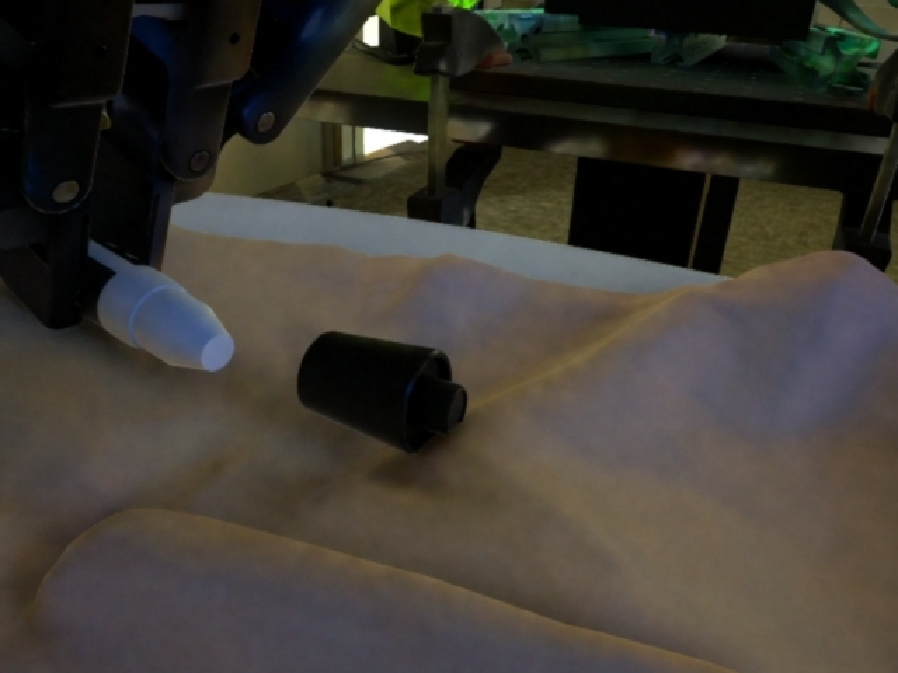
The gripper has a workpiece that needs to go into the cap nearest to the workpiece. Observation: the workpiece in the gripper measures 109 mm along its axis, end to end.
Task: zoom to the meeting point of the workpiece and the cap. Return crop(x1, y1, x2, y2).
crop(100, 110, 530, 540)
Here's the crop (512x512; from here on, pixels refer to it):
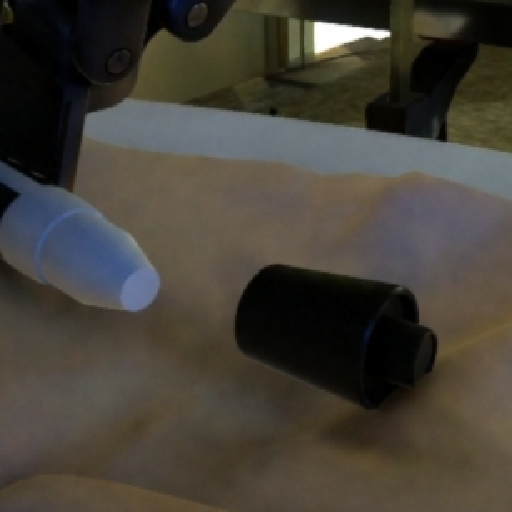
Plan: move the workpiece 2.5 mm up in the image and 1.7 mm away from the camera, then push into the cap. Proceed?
Not yet. Tilt the workpiece's tail end 11° down in the image and 5° towards the camera, pivoting on its leading end. Then make that move, and push it straight in.
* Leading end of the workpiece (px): [140, 289]
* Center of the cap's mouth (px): [264, 311]
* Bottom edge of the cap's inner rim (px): [249, 355]
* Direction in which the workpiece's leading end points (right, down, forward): [0.79, 0.38, -0.47]
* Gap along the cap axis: 23.2 mm
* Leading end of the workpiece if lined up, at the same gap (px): [151, 277]
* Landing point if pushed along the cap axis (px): [253, 324]
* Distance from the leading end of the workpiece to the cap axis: 3.0 mm
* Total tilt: 12°
